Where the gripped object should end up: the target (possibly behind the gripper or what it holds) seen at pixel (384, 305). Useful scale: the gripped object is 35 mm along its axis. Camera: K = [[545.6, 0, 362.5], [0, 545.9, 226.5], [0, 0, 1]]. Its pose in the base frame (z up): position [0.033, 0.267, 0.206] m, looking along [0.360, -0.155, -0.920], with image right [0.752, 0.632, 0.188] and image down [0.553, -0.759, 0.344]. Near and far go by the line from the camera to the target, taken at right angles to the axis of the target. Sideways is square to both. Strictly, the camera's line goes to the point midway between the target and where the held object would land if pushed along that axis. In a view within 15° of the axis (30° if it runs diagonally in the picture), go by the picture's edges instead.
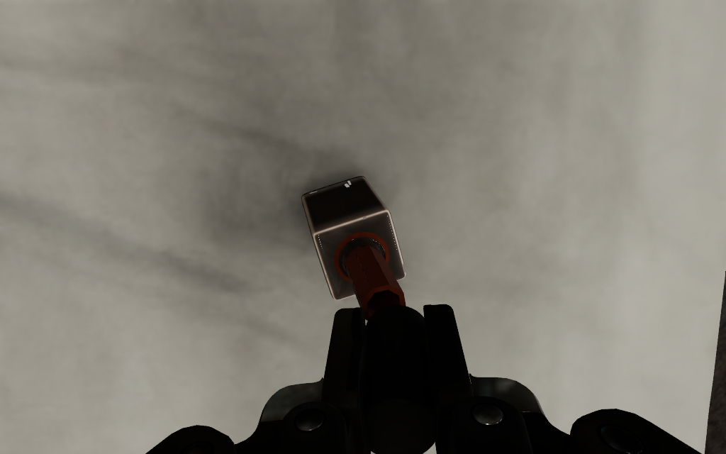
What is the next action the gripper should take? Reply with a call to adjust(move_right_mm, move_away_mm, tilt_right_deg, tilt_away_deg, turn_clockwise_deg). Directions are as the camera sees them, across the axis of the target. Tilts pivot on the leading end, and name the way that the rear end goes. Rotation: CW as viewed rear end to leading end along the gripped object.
adjust(-0.2, -4.9, 14, 2, 0)

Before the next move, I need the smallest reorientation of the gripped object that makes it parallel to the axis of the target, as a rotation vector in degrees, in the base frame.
[-12, 8, 0]

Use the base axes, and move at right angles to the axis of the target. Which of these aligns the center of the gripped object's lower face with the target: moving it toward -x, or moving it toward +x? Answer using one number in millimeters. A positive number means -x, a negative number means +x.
4.4

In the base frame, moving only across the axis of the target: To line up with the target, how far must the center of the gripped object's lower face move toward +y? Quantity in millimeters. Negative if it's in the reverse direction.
2.1

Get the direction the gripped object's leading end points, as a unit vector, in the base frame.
[0.14, 0.20, -0.97]

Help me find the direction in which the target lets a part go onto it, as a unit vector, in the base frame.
[0.00, 0.00, -1.00]
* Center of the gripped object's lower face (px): [397, 331]
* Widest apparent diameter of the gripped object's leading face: 64 px
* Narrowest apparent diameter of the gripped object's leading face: 53 px
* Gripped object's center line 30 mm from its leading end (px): [397, 413]
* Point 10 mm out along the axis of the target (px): [392, 324]
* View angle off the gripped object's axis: 35°
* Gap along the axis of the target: 6.6 mm
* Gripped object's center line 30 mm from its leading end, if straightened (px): [431, 404]
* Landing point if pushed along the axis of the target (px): [391, 319]
